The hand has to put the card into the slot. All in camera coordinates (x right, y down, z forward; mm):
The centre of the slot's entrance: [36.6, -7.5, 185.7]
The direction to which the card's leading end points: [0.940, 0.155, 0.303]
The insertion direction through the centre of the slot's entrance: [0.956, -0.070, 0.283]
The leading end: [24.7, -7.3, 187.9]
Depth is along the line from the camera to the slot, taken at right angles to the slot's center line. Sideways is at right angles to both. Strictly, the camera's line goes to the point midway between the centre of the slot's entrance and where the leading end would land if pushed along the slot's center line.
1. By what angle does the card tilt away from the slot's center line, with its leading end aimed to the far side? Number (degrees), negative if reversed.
1
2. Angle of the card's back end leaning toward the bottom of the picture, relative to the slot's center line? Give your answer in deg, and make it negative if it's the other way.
-13
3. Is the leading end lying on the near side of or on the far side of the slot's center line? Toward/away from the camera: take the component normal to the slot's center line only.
far side
